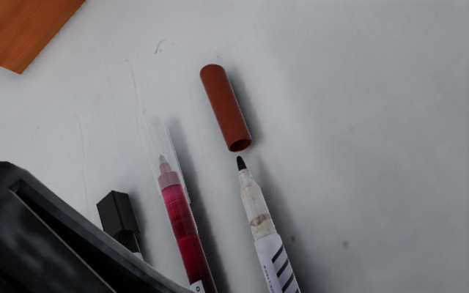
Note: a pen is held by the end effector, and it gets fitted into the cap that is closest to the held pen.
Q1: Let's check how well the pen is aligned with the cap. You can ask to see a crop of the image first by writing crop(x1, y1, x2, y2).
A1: crop(150, 100, 270, 220)
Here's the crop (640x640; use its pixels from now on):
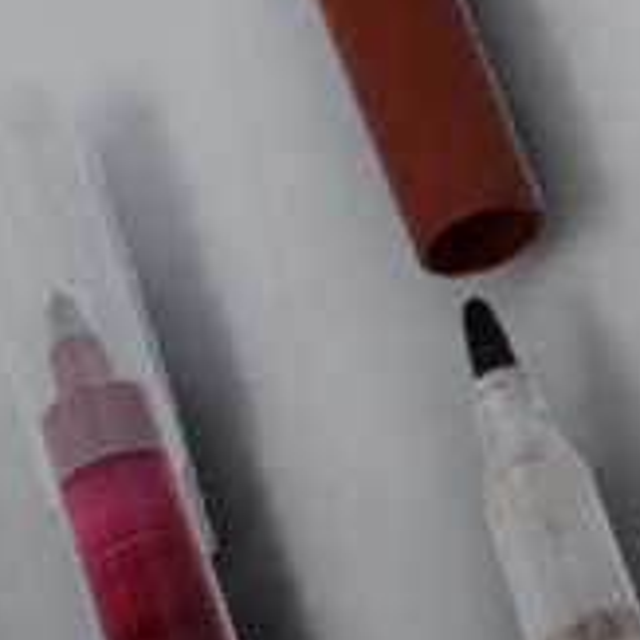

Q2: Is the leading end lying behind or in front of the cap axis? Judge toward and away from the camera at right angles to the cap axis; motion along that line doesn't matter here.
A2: In front

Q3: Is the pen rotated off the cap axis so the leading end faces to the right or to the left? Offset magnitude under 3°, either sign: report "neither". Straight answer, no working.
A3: neither

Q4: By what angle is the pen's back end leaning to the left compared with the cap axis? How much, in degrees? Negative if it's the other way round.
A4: 2

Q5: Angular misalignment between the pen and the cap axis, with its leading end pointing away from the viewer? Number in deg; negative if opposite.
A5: 0

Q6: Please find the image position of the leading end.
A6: (472, 300)

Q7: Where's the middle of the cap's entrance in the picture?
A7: (483, 241)

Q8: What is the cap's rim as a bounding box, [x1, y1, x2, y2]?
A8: [428, 208, 537, 273]

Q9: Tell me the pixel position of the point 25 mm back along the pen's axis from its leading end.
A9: (572, 593)

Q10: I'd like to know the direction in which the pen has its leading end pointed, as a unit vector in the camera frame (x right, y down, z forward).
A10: [-0.29, -0.84, 0.46]

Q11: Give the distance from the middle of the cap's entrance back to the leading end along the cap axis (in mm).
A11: 5.3 mm

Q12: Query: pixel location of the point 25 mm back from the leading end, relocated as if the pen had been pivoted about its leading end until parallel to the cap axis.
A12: (583, 590)

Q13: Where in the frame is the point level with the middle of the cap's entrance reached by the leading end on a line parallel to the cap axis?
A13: (450, 243)
